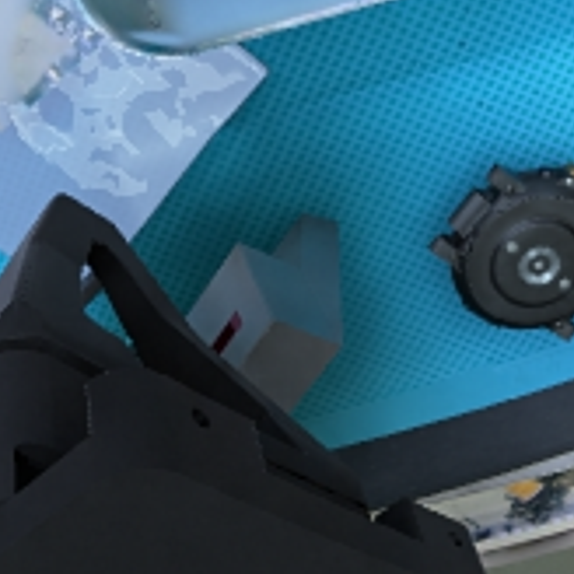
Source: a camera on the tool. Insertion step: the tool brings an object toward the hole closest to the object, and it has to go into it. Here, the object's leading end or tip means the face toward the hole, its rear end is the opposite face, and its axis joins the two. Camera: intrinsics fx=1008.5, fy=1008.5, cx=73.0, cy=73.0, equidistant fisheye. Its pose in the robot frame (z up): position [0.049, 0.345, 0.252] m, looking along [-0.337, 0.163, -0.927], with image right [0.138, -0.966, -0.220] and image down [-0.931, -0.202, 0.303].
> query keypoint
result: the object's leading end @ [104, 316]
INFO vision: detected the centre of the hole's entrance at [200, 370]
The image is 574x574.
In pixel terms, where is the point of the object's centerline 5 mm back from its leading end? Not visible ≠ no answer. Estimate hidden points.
[85, 303]

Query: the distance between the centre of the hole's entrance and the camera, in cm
23.5 cm

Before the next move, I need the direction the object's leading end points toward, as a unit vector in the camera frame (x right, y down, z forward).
[0.79, 0.57, 0.20]

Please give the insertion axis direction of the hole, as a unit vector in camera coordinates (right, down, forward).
[0.87, 0.42, 0.26]

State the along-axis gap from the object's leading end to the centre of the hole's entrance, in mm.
33.3 mm

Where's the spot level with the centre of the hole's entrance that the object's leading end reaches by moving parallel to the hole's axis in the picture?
[238, 366]

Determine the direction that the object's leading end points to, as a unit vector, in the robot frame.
[-0.49, -0.85, -0.19]

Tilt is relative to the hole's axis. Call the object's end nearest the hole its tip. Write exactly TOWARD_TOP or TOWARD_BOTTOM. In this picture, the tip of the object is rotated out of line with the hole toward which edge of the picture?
TOWARD_BOTTOM

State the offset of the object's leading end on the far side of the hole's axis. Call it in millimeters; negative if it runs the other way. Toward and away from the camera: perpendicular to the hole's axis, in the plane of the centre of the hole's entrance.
-15.6

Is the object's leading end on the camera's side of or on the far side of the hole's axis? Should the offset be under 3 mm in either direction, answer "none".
Camera's side

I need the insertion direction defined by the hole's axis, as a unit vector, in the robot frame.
[-0.35, -0.88, -0.30]

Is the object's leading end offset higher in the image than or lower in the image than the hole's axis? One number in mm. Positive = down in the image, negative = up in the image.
-3.8

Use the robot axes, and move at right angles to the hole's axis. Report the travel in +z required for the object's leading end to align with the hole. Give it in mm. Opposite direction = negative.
-9.9

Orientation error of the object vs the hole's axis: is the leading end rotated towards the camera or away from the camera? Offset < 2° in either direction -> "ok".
ok

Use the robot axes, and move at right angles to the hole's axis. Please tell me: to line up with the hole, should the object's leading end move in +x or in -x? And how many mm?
-x, 10.1 mm
